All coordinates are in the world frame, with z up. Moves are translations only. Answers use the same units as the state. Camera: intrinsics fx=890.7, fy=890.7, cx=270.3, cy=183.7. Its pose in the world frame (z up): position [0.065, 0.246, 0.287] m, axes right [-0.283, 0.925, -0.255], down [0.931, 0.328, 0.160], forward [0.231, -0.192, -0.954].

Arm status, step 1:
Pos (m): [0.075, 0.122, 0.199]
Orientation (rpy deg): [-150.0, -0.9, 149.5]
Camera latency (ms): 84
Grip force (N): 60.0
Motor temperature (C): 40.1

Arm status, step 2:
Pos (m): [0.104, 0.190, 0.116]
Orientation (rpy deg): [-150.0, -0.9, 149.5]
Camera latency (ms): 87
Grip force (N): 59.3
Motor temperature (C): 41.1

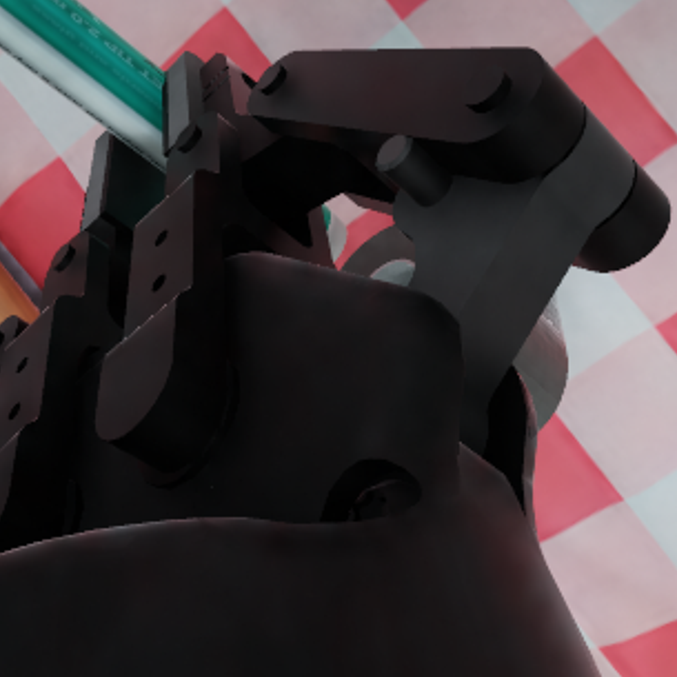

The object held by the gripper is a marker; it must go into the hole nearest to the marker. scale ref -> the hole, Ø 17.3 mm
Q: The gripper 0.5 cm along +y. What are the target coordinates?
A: [0.104, 0.195, 0.116]

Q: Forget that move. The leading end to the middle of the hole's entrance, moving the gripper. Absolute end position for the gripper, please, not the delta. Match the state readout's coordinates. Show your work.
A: Now at [0.104, 0.190, 0.116]
Move by [0.008, 0.017, -0.011]
x: 0.104 + 0.008 = 0.112
y: 0.190 + 0.017 = 0.207
z: 0.116 - 0.011 = 0.105
Final answer: [0.112, 0.207, 0.105]
